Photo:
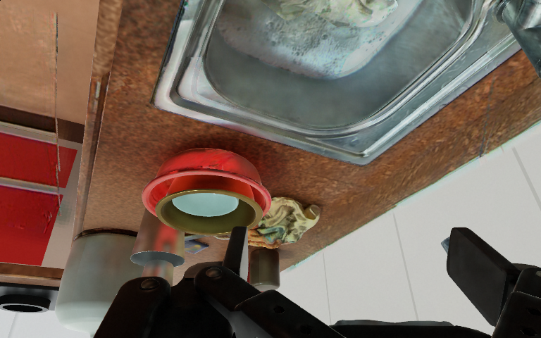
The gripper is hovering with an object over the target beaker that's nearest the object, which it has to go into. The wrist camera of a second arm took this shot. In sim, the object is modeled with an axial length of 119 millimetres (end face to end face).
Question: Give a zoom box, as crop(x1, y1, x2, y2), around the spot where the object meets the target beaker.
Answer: crop(90, 210, 210, 330)
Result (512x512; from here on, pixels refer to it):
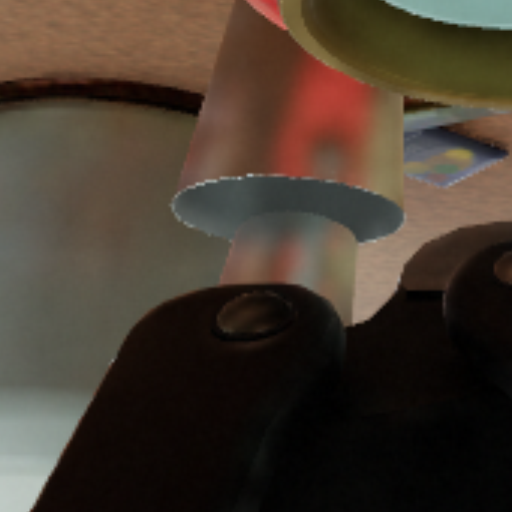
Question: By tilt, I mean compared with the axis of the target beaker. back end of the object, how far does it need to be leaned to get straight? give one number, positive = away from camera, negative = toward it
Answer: +7°
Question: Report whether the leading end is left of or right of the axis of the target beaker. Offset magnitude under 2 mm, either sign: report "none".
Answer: Right
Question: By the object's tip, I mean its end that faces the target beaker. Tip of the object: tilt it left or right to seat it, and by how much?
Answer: Left by 3°
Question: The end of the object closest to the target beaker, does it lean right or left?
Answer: It leans right.
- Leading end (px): [298, 234]
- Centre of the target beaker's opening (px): [290, 214]
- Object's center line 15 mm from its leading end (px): [292, 263]
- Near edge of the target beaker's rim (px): [294, 177]
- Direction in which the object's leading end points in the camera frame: [-0.01, -0.77, 0.64]
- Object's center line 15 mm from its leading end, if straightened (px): [294, 264]
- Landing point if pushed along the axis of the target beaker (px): [301, 214]
